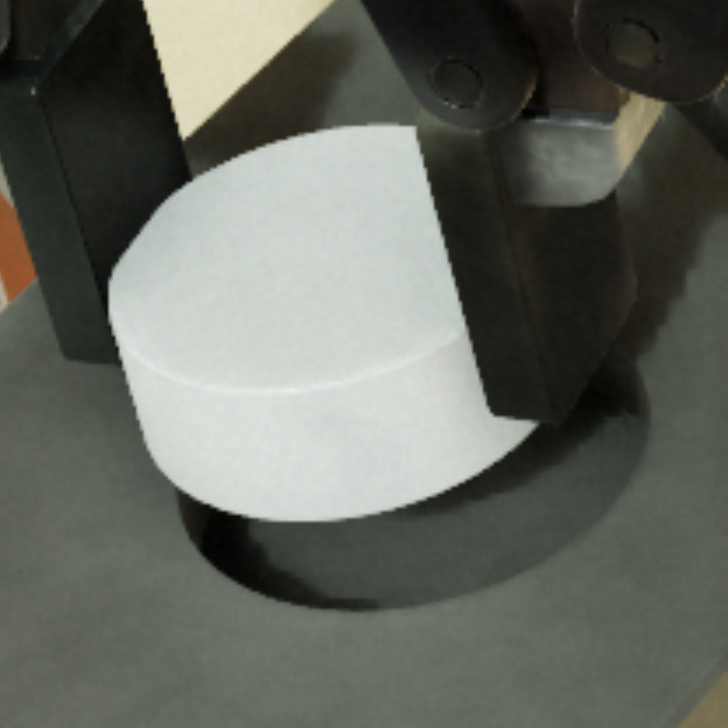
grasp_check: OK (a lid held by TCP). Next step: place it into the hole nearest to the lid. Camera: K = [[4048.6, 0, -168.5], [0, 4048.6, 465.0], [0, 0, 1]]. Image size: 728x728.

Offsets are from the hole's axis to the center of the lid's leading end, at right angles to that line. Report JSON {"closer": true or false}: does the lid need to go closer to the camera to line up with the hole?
{"closer": true}

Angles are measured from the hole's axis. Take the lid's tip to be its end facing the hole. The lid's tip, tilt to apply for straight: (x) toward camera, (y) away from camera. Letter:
y

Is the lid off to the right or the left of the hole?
It's off to the left.

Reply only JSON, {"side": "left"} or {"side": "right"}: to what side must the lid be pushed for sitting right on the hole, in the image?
{"side": "right"}
